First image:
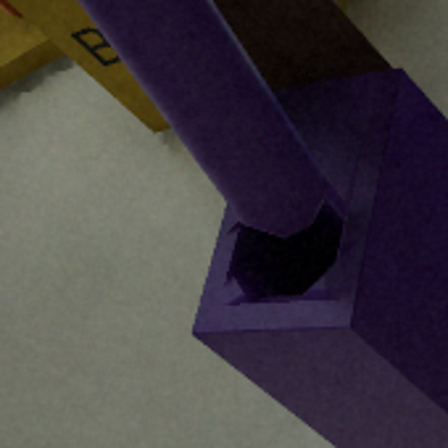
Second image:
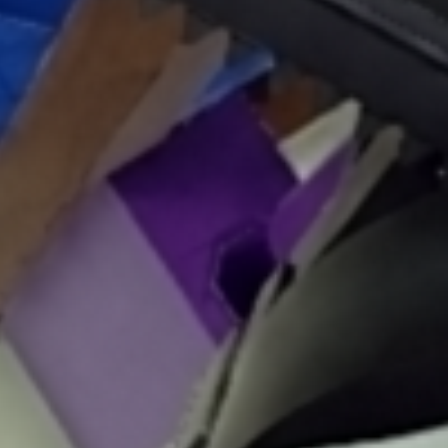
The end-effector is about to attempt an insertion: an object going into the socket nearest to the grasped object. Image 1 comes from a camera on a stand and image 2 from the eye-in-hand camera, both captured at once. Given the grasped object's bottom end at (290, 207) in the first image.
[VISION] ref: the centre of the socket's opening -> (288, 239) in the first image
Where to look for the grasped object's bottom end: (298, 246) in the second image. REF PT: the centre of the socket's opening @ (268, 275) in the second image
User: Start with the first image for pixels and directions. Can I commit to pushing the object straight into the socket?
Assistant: No. Tilt the object's back end 8° toward the bottom of the picture and 6° away from the viewer, pivoting on its leading end. Shift the object 3 mm toward the bottom of the picture and 2 mm away from the viewer. Then guide it straight in.
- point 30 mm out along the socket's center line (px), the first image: (112, 79)
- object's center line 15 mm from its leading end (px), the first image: (229, 119)
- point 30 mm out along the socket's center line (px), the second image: (340, 216)
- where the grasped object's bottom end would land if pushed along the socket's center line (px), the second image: (288, 255)
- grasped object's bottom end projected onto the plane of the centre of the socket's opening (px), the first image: (315, 231)
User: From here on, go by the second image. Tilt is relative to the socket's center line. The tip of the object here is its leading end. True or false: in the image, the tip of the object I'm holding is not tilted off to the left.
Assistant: False
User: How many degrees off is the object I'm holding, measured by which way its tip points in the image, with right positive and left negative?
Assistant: -6°
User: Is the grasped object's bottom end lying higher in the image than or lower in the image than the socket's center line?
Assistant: higher
